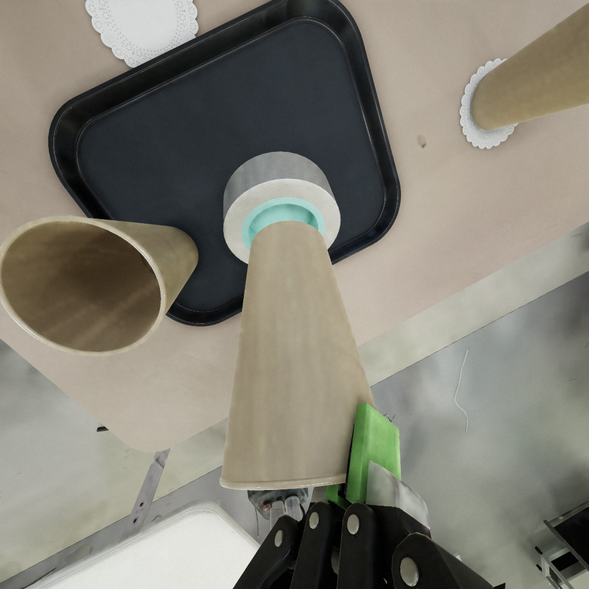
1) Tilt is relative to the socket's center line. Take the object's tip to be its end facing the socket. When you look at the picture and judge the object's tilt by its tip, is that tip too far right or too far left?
The tip is too far right.
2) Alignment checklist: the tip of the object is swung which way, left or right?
right
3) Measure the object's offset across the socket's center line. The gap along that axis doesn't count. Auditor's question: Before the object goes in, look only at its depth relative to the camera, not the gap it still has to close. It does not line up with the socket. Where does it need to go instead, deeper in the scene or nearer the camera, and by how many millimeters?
Deeper in the scene, 13.6 mm
